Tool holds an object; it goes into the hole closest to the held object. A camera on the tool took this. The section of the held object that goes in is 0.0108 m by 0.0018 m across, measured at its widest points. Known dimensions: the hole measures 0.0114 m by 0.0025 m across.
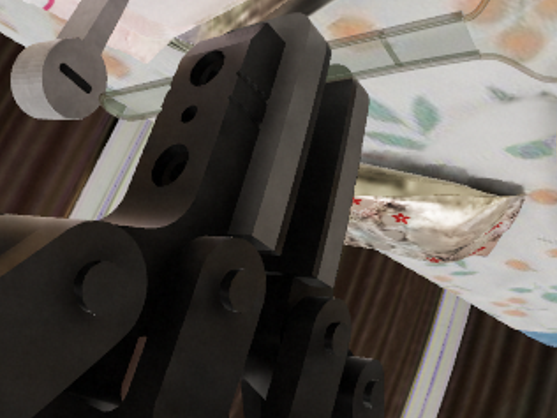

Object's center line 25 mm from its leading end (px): [177, 93]
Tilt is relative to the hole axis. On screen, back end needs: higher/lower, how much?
Lower, 8°
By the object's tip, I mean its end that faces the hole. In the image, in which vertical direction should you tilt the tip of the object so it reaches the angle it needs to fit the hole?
Up
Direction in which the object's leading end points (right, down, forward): [-0.72, 0.11, 0.69]
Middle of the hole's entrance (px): [75, 78]
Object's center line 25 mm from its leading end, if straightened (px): [182, 110]
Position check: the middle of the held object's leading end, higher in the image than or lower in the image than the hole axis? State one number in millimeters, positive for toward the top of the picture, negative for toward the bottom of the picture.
-7.8
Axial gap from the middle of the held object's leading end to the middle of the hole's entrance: 6.3 mm
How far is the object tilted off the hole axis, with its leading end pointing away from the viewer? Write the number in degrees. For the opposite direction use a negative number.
2
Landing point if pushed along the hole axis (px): [91, 109]
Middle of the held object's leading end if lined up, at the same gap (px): [91, 77]
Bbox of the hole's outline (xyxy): [57, 60, 93, 95]
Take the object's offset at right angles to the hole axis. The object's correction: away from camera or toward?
Toward the camera.
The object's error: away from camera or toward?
Away from the camera.
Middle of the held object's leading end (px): [106, 109]
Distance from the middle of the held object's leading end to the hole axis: 9.1 mm
